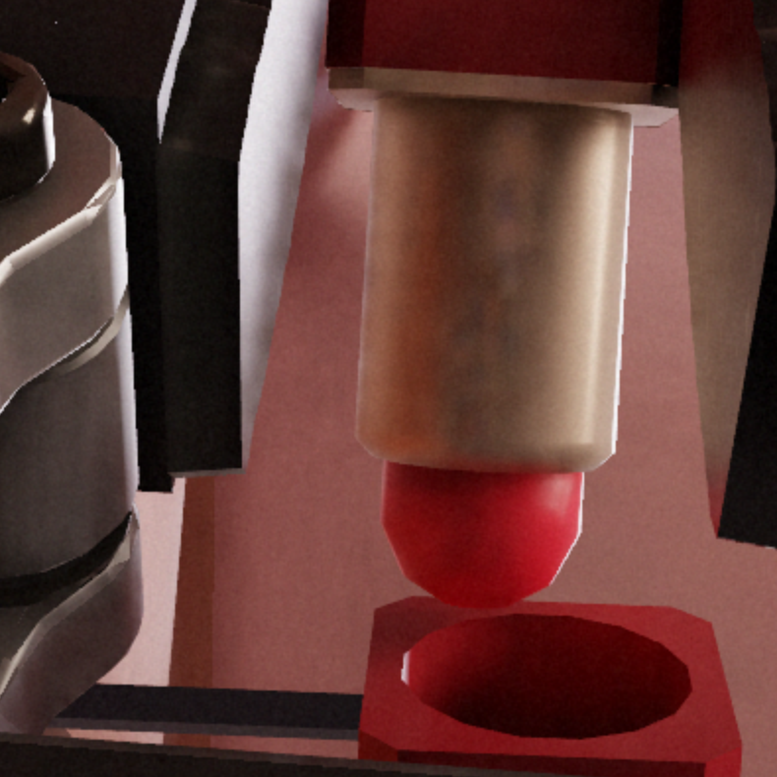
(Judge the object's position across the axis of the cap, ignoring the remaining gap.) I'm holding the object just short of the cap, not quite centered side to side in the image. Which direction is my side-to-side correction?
Rightward.
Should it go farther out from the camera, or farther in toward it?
Farther in toward the camera, 5 mm.
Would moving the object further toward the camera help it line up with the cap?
Yes
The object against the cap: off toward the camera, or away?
away
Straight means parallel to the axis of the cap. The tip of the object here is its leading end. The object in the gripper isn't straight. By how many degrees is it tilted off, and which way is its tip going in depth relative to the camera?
14°, tip toward the camera
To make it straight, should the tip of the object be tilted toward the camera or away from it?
The tip should be tilted 14° away from the camera.
